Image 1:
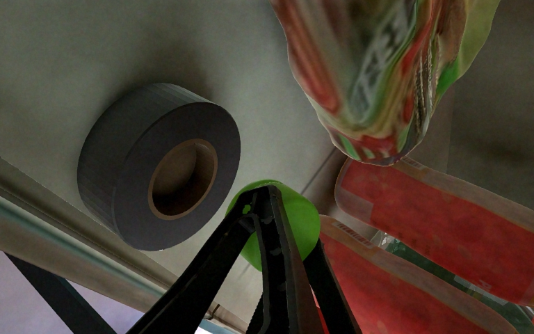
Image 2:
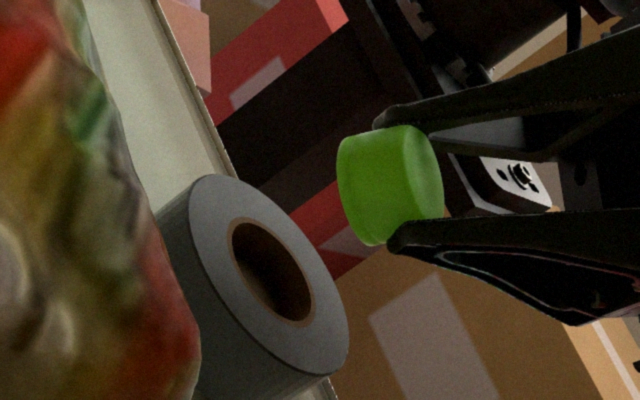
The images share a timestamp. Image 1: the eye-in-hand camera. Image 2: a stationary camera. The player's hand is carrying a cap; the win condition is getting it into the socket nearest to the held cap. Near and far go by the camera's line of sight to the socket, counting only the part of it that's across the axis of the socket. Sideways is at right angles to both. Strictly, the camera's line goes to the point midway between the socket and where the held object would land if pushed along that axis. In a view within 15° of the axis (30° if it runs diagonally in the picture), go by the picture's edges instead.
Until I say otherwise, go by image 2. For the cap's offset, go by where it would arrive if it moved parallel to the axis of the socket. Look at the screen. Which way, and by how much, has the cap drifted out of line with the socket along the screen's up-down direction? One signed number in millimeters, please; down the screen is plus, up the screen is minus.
-3.7 mm

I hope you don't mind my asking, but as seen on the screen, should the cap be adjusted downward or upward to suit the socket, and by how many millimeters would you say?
Downward, 3.7 mm

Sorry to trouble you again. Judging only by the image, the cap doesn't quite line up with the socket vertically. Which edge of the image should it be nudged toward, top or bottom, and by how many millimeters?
Bottom, 3.7 mm

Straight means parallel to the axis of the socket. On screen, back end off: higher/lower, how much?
Lower, 21.2°

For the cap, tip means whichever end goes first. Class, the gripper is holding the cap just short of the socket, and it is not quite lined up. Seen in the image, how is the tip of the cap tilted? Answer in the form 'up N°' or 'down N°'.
up 21.2°

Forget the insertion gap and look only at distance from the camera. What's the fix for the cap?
Move it away from the camera.

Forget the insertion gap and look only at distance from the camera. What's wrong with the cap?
Too close to the camera.
